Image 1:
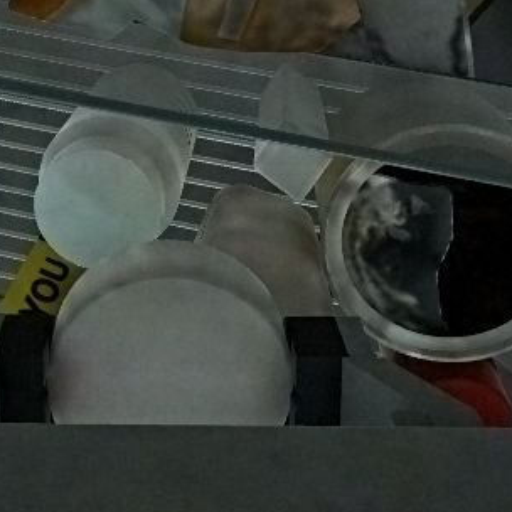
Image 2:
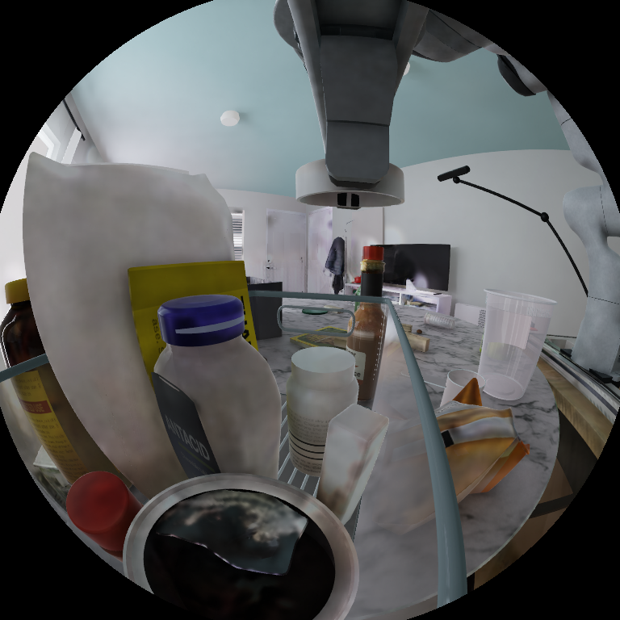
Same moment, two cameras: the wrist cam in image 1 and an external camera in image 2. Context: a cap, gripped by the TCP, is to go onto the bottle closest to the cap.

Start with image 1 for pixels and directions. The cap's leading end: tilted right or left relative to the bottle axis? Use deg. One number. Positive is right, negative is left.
-7.4
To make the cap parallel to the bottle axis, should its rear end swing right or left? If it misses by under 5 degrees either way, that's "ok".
Left
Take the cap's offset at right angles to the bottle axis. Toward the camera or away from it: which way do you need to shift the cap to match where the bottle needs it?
Away
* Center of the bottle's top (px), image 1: (96, 210)
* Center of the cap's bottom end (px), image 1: (168, 345)
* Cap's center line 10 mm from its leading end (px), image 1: (169, 377)
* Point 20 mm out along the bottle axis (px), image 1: (82, 239)
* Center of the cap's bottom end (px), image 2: (350, 200)
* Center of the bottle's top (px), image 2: (323, 357)
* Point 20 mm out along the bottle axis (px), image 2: (324, 328)
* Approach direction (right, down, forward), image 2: [-0.01, 0.98, 0.20]
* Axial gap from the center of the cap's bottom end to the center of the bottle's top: 87 mm
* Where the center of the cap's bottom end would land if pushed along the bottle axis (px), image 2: (343, 386)
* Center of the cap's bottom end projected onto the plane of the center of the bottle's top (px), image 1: (204, 179)
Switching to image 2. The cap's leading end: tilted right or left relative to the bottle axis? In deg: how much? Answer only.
0.9 degrees right
